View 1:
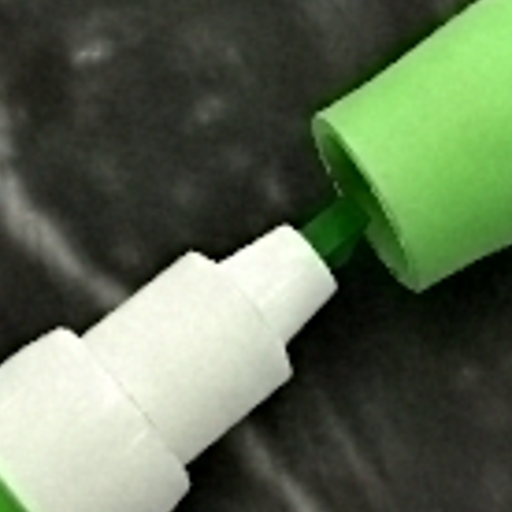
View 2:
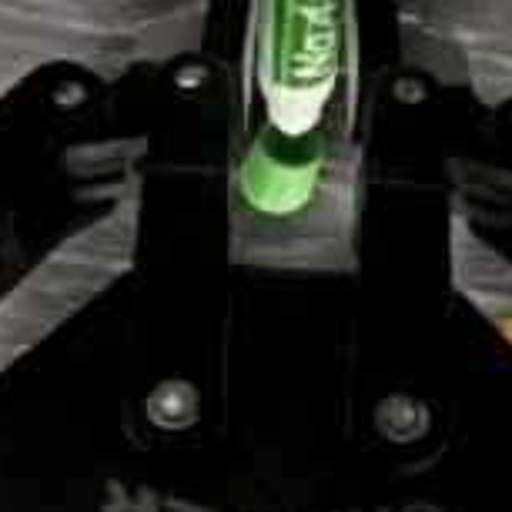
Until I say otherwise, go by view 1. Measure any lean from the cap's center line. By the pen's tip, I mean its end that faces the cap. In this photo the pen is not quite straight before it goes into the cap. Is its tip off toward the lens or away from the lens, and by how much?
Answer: Away from the lens, 2.8°
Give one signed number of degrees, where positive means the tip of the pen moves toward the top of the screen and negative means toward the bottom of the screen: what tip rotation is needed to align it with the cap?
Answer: -8.3
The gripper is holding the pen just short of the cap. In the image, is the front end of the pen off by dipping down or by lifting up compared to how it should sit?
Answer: up
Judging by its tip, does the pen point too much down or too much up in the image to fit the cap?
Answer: up
